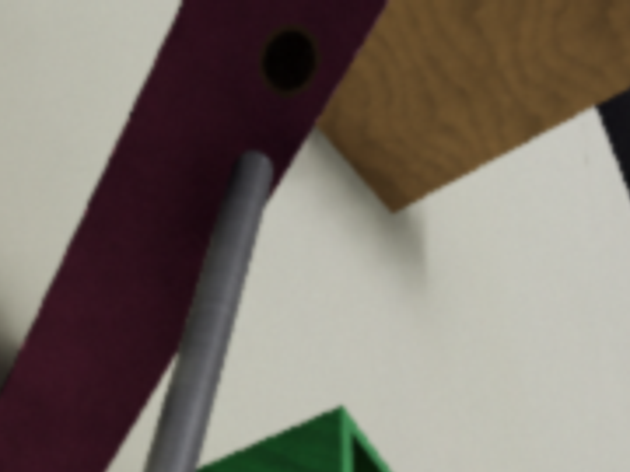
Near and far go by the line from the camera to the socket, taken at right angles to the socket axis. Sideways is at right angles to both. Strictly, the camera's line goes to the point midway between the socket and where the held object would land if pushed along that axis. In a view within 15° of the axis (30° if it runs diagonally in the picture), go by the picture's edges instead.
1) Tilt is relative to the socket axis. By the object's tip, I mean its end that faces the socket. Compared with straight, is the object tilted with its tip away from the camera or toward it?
It's tilted with its tip toward the camera.
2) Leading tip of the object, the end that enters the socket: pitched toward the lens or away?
Toward the lens
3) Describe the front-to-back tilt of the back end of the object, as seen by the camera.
Leaning away from the camera
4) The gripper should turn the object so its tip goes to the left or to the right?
So the tip goes to the right.
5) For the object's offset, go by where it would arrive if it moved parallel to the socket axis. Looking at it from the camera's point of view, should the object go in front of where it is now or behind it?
front
